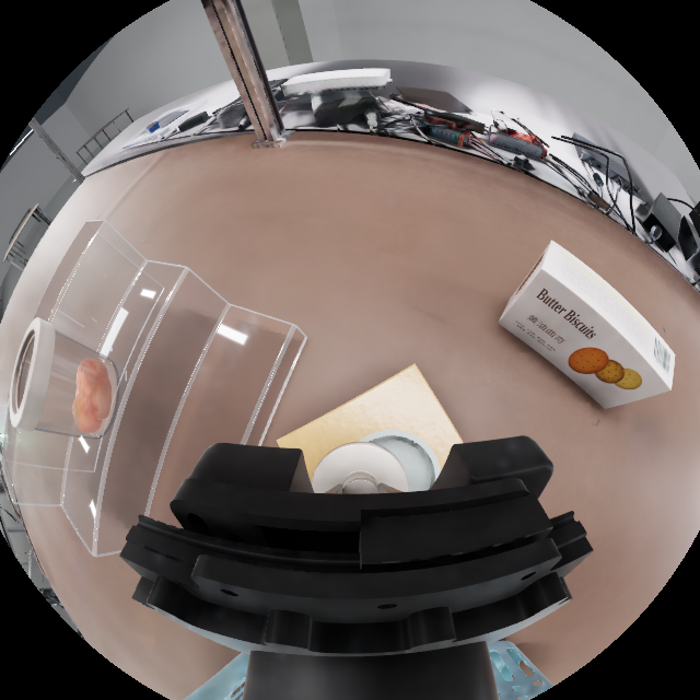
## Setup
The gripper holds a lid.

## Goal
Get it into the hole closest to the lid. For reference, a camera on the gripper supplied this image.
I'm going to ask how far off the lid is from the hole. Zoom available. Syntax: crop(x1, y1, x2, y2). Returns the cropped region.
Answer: crop(260, 380, 480, 600)
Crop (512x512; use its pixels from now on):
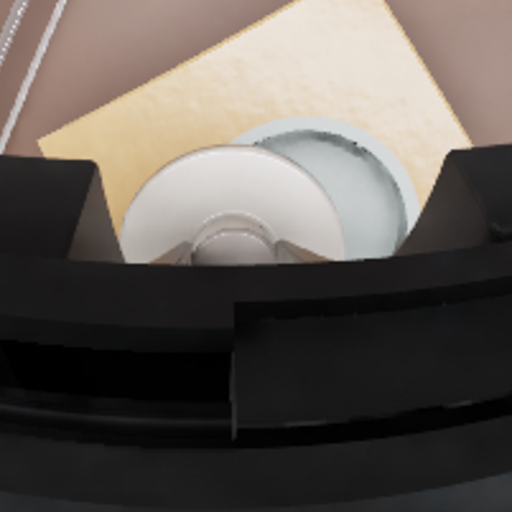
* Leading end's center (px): (231, 252)
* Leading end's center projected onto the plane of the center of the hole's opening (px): (239, 238)
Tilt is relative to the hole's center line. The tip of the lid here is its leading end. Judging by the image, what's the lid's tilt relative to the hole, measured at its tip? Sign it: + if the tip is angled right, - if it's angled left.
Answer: -7°
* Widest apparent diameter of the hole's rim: 208 px
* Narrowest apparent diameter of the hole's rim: 196 px
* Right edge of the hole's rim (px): (407, 225)
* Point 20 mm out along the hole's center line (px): (305, 241)
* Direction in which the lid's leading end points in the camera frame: [0.01, 0.34, 0.94]
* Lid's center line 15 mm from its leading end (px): (233, 262)
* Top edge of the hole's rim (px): (302, 130)
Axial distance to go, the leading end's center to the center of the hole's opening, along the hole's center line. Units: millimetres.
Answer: Hard to tell when looking along the axis: roughly 19 to 40 mm. A look from the side would settle it.
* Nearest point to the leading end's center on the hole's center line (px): (305, 244)
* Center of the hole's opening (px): (303, 231)
